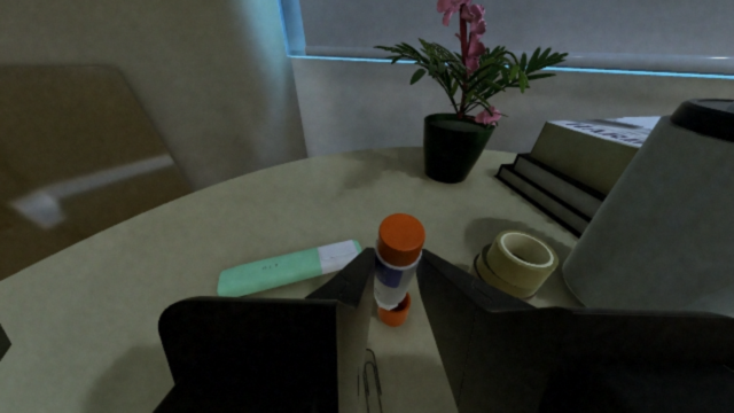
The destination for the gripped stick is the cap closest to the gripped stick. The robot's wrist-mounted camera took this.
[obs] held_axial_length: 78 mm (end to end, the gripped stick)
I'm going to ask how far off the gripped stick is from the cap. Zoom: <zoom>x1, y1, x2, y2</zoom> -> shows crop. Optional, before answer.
<zoom>340, 240, 460, 360</zoom>
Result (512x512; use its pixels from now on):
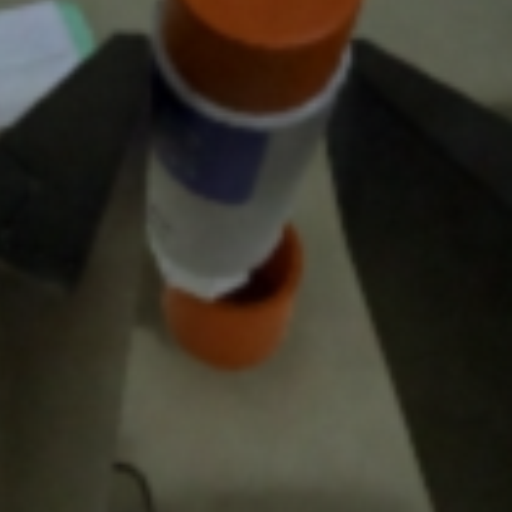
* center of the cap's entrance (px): (235, 249)
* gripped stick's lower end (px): (204, 242)
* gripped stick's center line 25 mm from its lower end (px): (217, 181)
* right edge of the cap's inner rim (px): (293, 263)
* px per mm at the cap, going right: 6.4
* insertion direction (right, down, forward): [-0.02, 0.80, 0.60]
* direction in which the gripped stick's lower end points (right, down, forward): [0.00, 0.65, 0.76]
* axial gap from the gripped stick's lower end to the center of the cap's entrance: 0.39 cm
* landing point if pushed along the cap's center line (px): (202, 256)
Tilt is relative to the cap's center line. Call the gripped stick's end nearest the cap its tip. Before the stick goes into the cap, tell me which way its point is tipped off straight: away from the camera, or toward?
Away
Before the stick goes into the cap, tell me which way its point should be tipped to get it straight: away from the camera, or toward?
Toward
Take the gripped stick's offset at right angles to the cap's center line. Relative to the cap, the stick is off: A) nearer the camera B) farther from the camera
A
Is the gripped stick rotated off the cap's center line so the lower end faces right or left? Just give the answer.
left
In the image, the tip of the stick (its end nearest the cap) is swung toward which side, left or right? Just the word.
left
